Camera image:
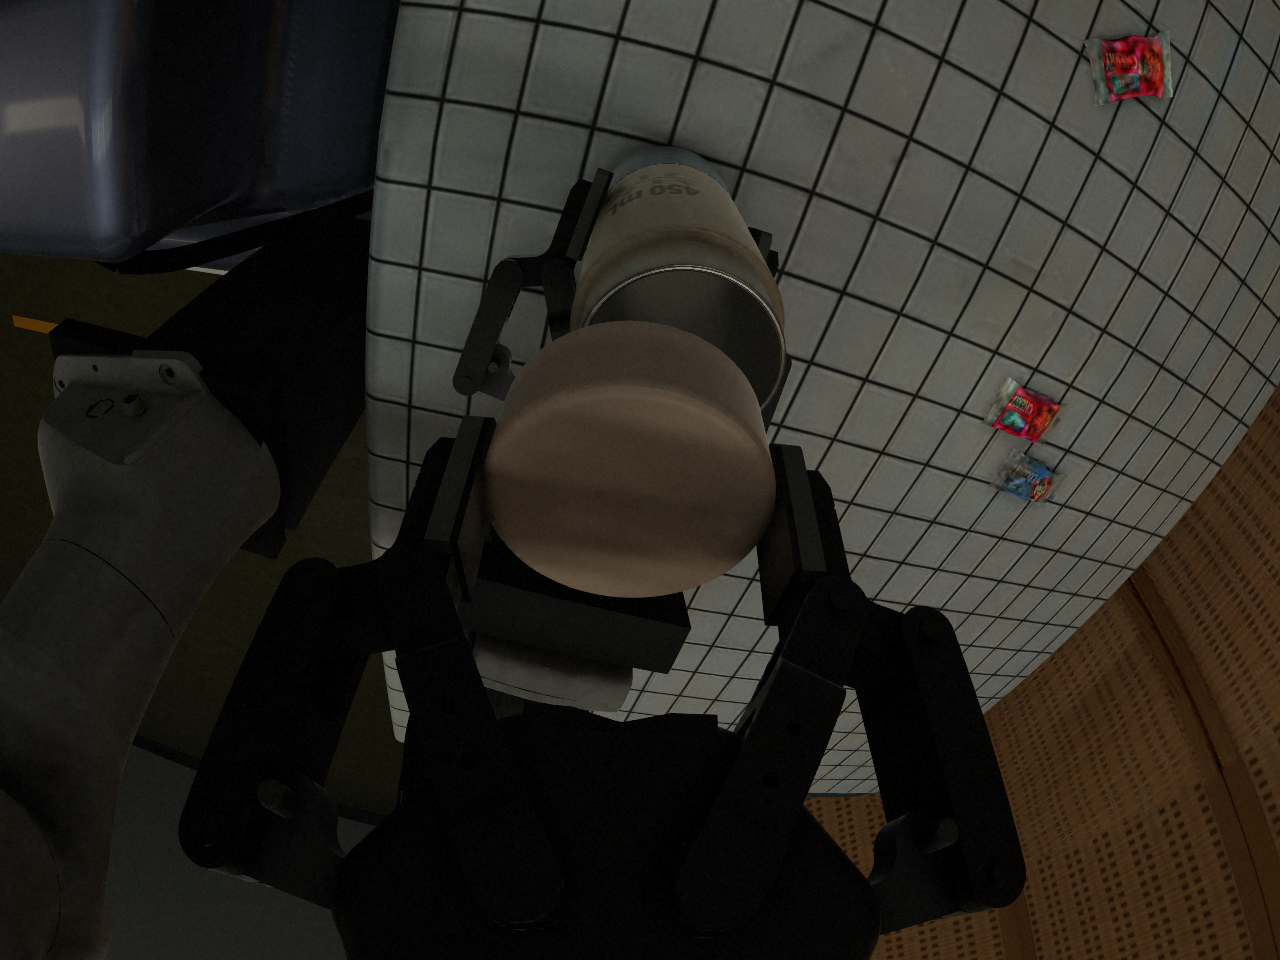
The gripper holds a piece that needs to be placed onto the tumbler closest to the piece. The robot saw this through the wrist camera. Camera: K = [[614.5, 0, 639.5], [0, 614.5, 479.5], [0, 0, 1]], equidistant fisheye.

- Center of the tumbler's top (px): (681, 364)
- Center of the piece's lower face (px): (631, 436)
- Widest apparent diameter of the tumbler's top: 212 px
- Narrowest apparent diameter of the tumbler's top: 184 px
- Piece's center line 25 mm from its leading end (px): (627, 508)
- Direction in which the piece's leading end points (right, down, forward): [0.02, -0.66, 0.75]
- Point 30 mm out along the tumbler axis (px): (688, 429)
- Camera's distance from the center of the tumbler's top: 16.4 cm
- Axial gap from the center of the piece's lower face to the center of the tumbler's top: 22 mm
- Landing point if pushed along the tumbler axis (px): (633, 390)

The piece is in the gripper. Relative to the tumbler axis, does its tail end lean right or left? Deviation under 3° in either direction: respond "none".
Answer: none

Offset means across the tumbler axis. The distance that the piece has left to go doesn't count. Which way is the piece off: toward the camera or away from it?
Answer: Away from the camera, 8 mm.

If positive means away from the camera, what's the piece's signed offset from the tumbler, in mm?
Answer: +8 mm

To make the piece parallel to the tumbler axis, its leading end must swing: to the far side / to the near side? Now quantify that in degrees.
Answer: Far side, 1°
